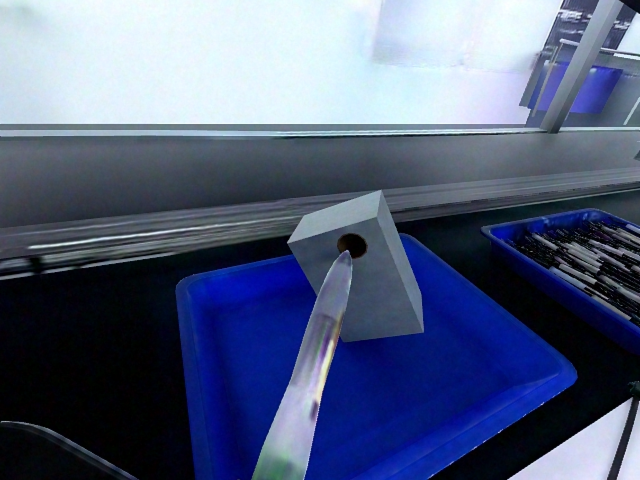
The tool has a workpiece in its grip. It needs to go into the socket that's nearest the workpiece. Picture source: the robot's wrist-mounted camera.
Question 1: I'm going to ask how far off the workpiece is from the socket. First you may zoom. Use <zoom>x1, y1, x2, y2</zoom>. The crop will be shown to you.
<zoom>290, 220, 390, 320</zoom>
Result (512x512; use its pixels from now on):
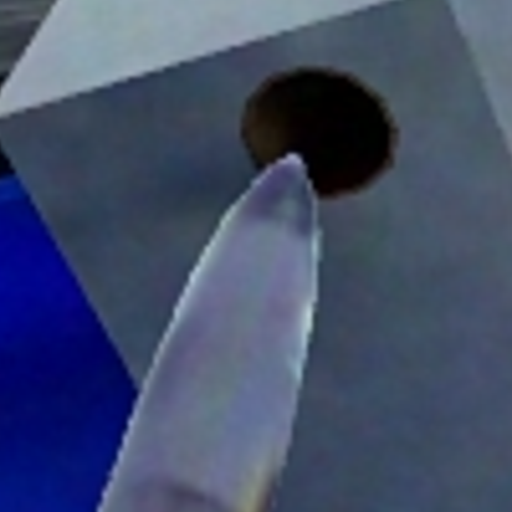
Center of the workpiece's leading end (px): (293, 161)
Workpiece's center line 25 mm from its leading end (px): (254, 290)
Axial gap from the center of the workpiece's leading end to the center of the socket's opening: 3.1 mm
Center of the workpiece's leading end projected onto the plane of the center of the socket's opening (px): (297, 147)
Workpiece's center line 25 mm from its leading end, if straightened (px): (254, 294)
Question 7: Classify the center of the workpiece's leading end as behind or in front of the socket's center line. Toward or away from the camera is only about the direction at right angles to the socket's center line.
Behind
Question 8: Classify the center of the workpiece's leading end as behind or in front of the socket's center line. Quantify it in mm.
2.6 mm behind
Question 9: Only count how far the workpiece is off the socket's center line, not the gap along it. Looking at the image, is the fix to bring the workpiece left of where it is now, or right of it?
The fix is to bring it right.
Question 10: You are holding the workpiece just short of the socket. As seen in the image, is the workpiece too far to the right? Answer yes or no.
No
